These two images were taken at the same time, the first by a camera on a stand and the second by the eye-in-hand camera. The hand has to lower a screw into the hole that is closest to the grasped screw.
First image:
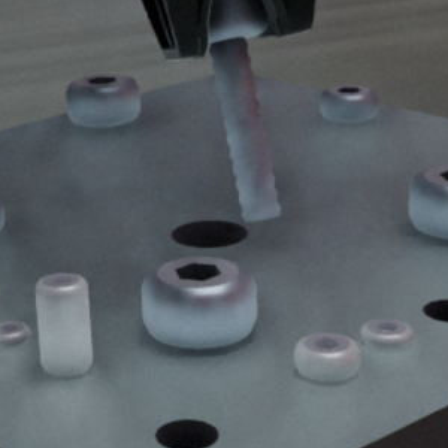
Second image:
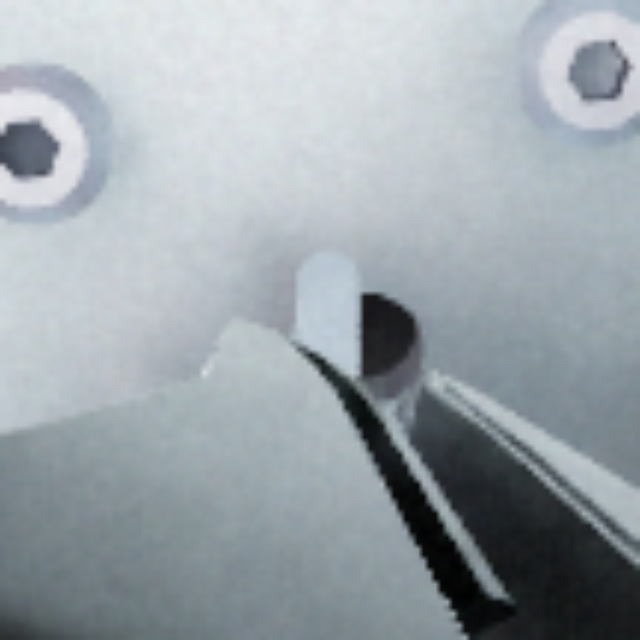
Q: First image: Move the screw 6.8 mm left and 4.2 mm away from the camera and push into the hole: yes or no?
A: No. Swing the screw's tail end 9.6° right and 17.3° toward the camera, pivoting on its leading end. Then make that move, and push it straight in.
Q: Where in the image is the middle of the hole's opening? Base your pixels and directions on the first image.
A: (209, 233)
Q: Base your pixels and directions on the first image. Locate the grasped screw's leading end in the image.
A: (262, 218)
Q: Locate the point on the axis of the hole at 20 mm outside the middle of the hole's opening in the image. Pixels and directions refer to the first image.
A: (204, 85)
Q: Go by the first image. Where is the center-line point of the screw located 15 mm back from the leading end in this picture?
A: (239, 102)
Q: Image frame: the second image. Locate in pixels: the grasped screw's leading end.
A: (328, 273)
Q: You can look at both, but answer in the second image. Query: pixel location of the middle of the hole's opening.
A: (366, 350)
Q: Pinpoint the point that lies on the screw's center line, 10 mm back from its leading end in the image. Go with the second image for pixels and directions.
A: (326, 341)
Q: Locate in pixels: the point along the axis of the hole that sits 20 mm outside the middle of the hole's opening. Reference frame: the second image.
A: (376, 417)
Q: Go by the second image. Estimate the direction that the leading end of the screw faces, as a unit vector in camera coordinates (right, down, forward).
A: [-0.02, -0.63, 0.78]
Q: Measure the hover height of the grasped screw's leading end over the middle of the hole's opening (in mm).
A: 3.5 mm
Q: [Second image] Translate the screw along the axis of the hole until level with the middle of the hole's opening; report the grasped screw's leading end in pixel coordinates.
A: (328, 265)
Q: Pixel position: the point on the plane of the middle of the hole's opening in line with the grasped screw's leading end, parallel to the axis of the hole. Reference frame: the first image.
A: (263, 244)
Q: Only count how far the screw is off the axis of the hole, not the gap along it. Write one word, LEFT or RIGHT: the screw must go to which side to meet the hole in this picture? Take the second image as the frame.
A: RIGHT
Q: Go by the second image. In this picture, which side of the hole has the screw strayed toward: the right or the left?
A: It has strayed toward the left.
